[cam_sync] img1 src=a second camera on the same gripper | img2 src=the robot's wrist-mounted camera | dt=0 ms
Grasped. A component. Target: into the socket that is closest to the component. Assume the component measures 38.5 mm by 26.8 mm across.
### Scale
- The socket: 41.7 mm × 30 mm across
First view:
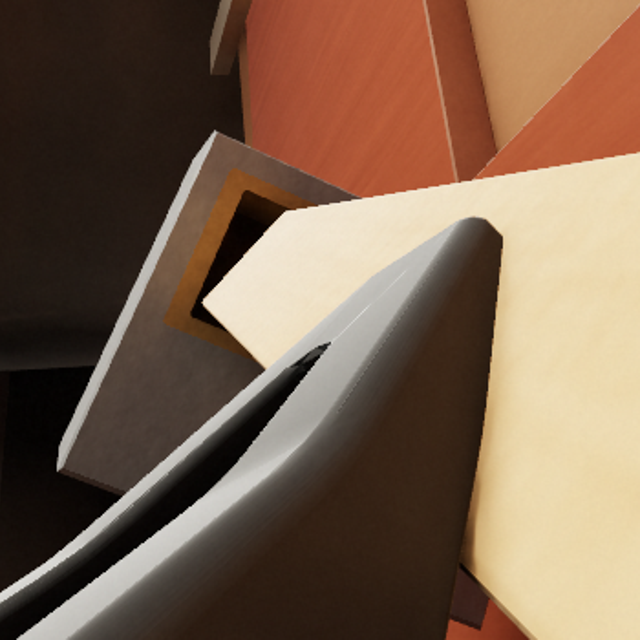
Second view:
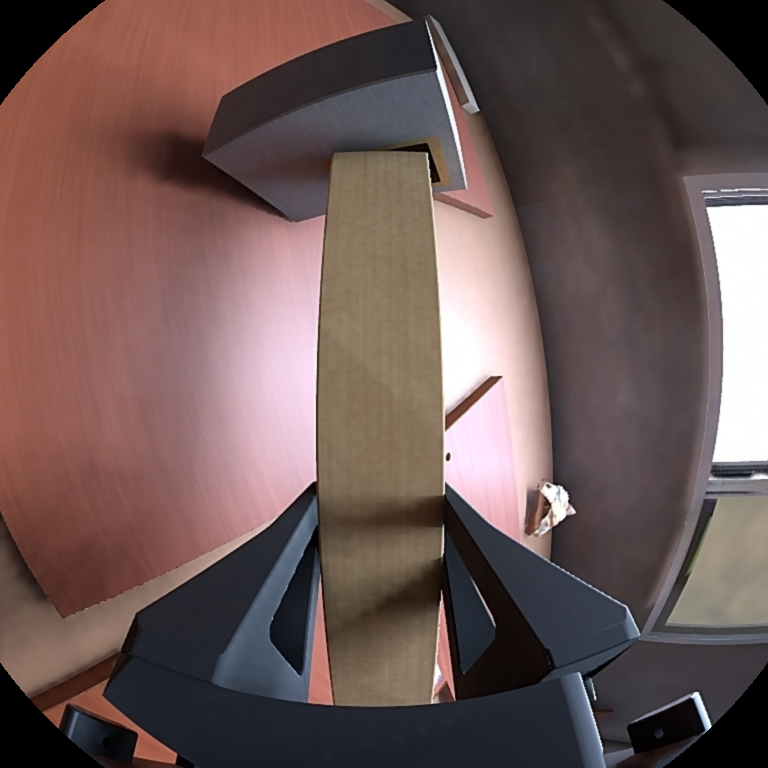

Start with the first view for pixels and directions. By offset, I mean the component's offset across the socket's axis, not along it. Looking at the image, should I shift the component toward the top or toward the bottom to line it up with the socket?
Shift it toward the top of the image.
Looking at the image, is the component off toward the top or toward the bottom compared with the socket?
It's off toward the bottom of the image.
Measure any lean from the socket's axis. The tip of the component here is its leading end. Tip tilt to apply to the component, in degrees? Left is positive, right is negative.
+3°
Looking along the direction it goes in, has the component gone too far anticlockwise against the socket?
No
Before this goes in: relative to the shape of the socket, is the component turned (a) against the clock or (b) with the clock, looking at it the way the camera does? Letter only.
b
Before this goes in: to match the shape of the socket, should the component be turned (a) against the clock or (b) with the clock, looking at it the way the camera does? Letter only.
a
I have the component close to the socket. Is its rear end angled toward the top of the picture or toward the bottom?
Bottom
